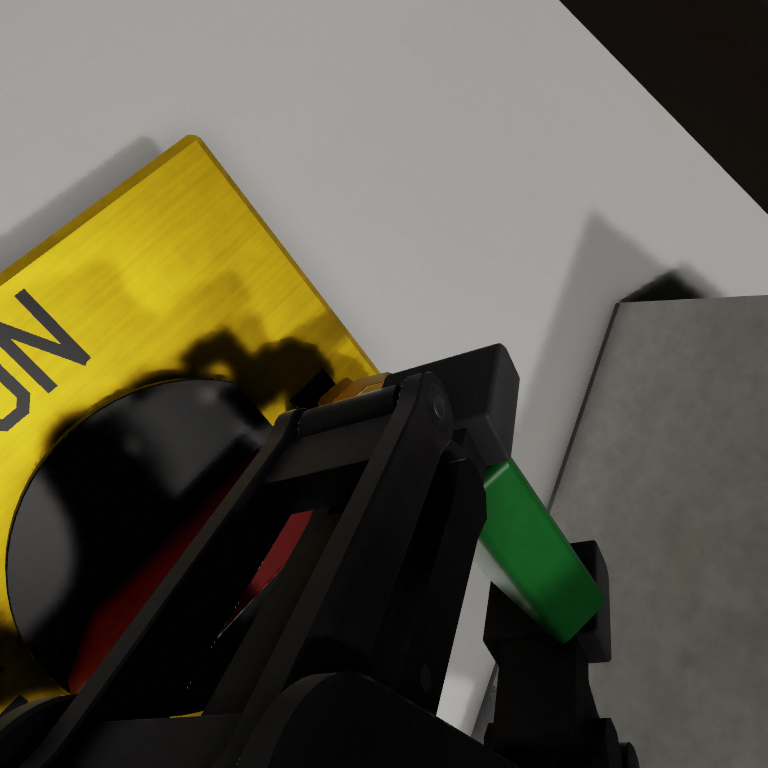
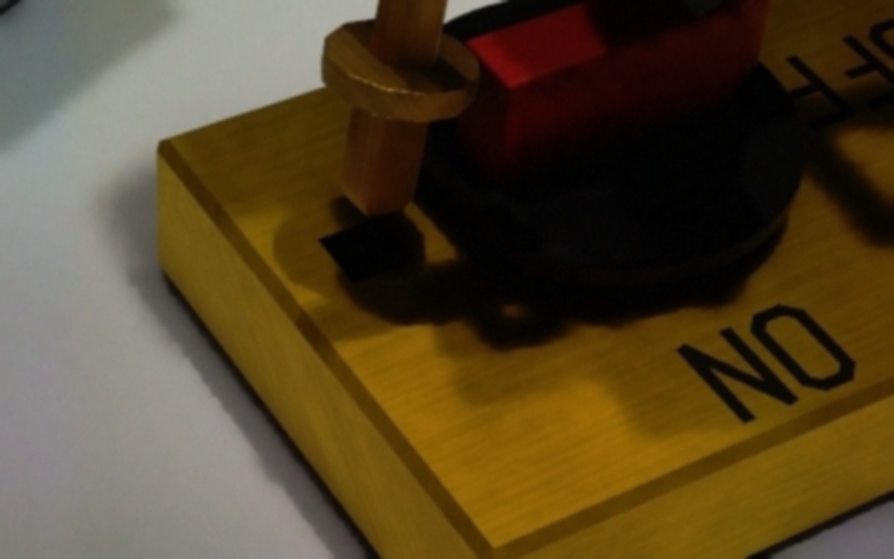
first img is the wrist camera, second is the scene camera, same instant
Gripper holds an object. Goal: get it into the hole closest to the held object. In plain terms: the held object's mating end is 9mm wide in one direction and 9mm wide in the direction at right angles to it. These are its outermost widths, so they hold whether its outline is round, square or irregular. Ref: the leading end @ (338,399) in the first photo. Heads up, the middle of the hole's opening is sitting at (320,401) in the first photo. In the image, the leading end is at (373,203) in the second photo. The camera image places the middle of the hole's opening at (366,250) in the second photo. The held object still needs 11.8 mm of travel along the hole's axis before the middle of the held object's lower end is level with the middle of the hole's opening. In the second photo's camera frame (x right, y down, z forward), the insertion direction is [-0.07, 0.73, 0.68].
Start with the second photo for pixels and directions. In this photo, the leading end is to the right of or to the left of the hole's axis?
Right

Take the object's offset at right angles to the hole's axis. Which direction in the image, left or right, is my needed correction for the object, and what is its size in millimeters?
Left, 0.7 mm

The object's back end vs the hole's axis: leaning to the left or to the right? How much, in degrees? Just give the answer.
Right, 6°

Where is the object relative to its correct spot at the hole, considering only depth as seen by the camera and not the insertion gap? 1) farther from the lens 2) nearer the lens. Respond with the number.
2

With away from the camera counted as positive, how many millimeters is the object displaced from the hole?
-1.6 mm

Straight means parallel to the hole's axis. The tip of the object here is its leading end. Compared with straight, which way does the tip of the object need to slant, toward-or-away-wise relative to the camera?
Away from the camera

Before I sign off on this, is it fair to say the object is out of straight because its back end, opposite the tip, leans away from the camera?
Yes
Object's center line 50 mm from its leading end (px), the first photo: (446,484)
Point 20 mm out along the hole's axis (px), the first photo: (358,409)
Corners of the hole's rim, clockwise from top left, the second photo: (322,240), (377,220), (410,259), (354,280)
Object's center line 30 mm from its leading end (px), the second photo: (406,37)
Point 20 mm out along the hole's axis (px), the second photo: (372,157)
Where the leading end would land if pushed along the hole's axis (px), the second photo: (370,257)
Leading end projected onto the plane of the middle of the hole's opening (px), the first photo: (317,395)
